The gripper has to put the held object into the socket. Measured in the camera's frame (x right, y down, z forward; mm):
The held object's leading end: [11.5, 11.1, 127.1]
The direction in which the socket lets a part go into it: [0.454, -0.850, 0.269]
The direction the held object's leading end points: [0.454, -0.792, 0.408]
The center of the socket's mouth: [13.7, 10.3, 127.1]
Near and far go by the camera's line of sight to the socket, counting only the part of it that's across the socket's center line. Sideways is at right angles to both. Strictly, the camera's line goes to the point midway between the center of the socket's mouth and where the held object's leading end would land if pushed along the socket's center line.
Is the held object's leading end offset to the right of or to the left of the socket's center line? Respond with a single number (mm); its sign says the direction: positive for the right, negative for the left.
-1.6
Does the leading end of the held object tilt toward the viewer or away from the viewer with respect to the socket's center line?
Away
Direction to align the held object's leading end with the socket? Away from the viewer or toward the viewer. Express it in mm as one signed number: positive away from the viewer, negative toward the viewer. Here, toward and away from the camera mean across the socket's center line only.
-0.2
